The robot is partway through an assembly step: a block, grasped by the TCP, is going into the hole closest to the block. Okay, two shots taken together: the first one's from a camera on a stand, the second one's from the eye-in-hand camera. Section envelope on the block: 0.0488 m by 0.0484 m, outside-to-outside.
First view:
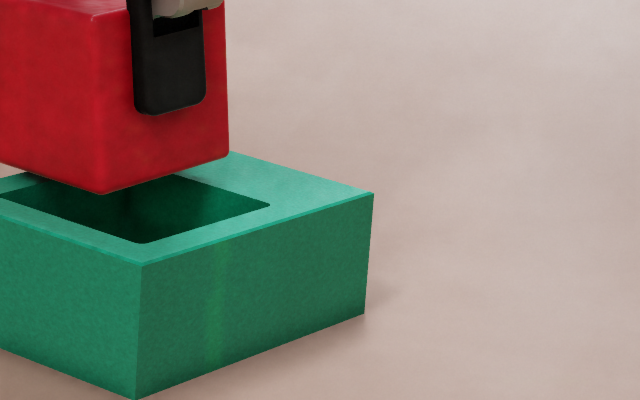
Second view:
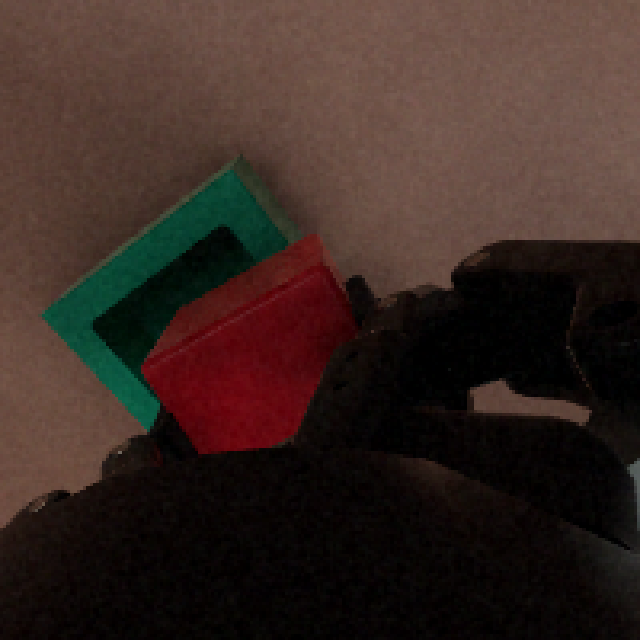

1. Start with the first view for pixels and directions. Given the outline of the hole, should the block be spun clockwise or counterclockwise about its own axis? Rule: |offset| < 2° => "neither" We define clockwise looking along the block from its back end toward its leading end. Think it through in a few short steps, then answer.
Across its leading end, its midline runs from [43, 179] to [174, 141]
Matched to the hole, that would run from [50, 181] to [168, 139]
So it's rolled about 6° clockwise
Answer: counterclockwise

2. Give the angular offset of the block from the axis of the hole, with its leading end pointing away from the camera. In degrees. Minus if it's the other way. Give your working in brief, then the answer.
If it were straight, the block would be seen about 74° from end-on
It's seen about 73° from end-on
Its back end leans 74 - 73 = 1° closer to the camera, so its leading end points farther from the camera
Answer: 1

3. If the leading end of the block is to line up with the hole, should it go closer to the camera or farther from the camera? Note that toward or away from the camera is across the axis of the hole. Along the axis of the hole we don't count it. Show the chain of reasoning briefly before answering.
The first view: leading end at [110, 160], hole at [135, 200]
The second view: leading end at [285, 338], hole at [210, 340]
Let g be the gap along the axis, d the offset away from the first view's camera, and s the offset to the right in the first view
s ≈ -7.2 mm
In the first view it looks 10.9 mm out along the axis: 0.95 g + 0.3 d = 10.9
In the second view it looks 21.4 mm across the axis (right is positive): 0.99 d + 0.12 s = 21.4
Solving: g = 4.4 mm, d = 22.5 mm
Answer: closer

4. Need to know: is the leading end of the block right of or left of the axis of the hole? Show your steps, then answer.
Leading end at [110, 160], hole at [135, 200]
Gap along the axis ≈ 4.4 mm
Pushed straight in, it lands at [110, 175]
Its miss has a component of 26.0 px left
Scale that way ≈ 3.62 px/mm
Offset = 26.0 / 3.62 = 7.2 mm
Answer: left
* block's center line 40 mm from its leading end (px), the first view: [104, 21]
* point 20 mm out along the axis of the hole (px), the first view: [138, 129]
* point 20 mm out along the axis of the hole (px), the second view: [201, 368]
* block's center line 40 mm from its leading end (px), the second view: [284, 388]
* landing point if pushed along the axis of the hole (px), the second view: [285, 332]

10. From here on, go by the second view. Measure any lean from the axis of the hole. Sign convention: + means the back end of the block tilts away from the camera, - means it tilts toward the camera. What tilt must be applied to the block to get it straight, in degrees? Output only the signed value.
+5
